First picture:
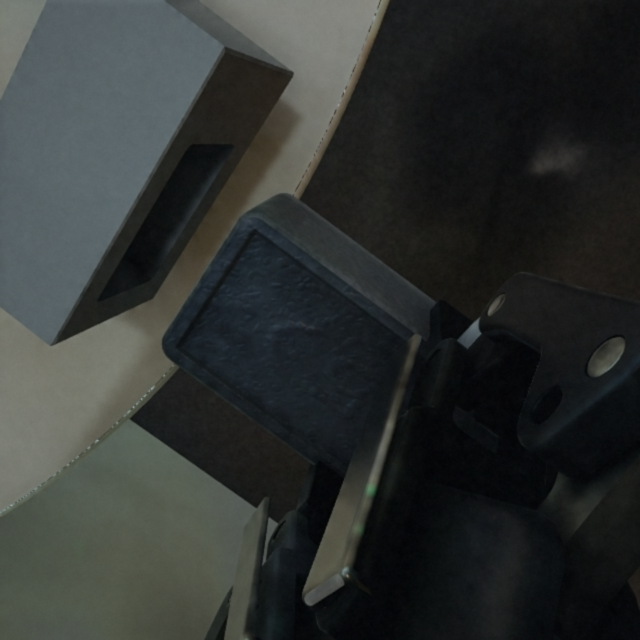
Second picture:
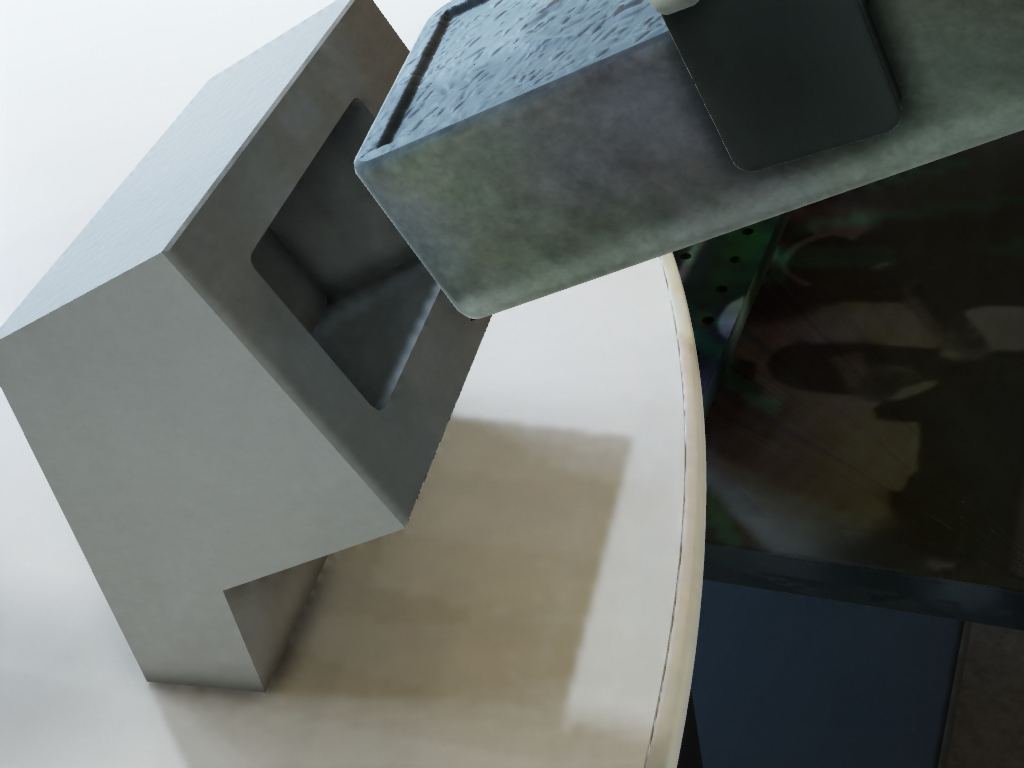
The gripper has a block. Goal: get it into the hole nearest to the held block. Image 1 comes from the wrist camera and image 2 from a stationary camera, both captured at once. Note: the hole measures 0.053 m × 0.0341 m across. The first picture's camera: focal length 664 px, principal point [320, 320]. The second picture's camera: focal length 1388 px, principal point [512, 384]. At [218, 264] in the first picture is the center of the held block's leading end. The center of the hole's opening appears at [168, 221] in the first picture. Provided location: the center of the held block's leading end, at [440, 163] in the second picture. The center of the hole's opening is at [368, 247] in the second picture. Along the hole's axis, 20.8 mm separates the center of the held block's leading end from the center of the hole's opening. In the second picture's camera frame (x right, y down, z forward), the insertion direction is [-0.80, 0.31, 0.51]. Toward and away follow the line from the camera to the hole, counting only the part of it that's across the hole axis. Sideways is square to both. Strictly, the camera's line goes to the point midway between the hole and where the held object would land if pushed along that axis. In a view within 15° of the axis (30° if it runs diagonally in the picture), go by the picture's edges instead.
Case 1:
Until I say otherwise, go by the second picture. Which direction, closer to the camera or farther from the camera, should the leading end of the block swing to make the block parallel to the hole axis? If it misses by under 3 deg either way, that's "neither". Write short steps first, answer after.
If it were straight, the block would be seen about 60° from end-on
It's seen about 61° from end-on
Its rear end leans 61 - 60 = 1° farther from the camera, so its leading end points closer to the camera
Answer: neither
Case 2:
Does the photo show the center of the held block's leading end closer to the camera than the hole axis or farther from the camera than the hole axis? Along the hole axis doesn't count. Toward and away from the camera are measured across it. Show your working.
The second picture: leading end at [440, 163], hole at [368, 247]
The first picture: leading end at [218, 264], hole at [168, 221]
Let g be the gap along the axis, d the offset away from the second picture's camera, and s the offset downward in the second picture
s ≈ -7.0 mm
In the second picture it looks 16.6 mm out along the axis: 0.83 g + 0.56 d + 0.01 s = 16.6
In the first picture it looks 1.2 mm across the axis (down is positive): -1.0 d - 0.01 s = 1.2
Solving: g = 20.8 mm, d = -1.1 mm
Answer: Closer
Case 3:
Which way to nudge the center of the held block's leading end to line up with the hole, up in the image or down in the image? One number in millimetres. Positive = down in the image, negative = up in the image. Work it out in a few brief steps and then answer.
Leading end at [440, 163], hole at [368, 247]
Gap along the axis ≈ 20.8 mm
Pushed straight in, it lands at [346, 211]
Its miss has a component of 41.4 px up in the image
Scale that way ≈ 5.94 px/mm
Offset = 41.4 / 5.94 = 7.0 mm
Answer: 7.0
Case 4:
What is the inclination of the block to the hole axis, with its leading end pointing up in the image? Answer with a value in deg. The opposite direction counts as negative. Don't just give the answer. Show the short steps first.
Leading end at [440, 163]
30 mm back along its center line: [601, 95]
If it were straight, that would be at [594, 84]
The difference has a component of 12.4 px down in the image
At about 6.72 px/mm, that's 12.4 / 6.72 = 1.8 mm
Its rear end leans asin(1.8 / 30) = 3° that way, so its leading end points up in the image
Answer: 3
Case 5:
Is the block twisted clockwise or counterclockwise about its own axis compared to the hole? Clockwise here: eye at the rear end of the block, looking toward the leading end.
Counterclockwise
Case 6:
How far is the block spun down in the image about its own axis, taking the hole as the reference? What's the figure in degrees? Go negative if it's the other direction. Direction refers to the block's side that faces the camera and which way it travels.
3
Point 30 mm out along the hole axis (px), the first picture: [249, 283]
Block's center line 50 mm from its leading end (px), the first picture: [361, 371]
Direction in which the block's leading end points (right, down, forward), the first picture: [-0.80, -0.60, -0.03]
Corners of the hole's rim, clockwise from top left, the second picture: [356, 93], [464, 237], [380, 417], [246, 259]
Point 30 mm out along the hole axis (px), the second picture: [508, 178]
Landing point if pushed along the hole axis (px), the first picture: [159, 219]
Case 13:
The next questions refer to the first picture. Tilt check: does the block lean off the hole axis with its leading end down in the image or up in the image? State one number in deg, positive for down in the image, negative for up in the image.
1
